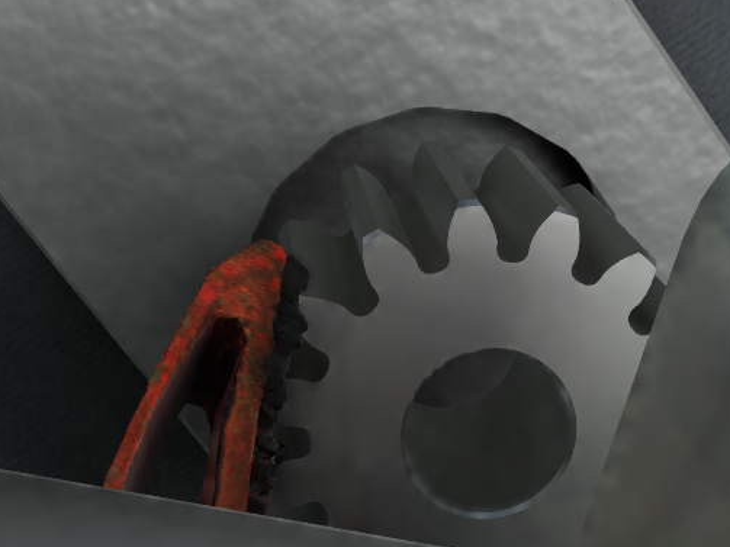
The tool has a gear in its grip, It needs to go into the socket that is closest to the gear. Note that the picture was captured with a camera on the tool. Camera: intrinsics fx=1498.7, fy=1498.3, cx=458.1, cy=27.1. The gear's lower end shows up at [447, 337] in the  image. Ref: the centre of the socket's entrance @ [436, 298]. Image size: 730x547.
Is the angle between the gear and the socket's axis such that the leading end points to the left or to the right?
Left
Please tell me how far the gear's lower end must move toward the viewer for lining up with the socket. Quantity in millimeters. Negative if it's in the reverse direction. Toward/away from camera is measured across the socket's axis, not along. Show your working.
Leading end at [447, 337], socket at [436, 298]
Gap along the axis ≈ 19.1 mm
Pushed straight in, it lands at [429, 275]
Its miss has a component of 24.2 px toward the viewer
Scale that way ≈ 8.06 px/mm
Offset = 24.2 / 8.06 = 3.0 mm
=> -3.0
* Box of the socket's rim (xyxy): [240, 109, 626, 481]
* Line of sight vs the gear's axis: 21 degrees
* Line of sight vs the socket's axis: 21 degrees
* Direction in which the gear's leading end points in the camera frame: [-0.15, -0.14, 0.98]
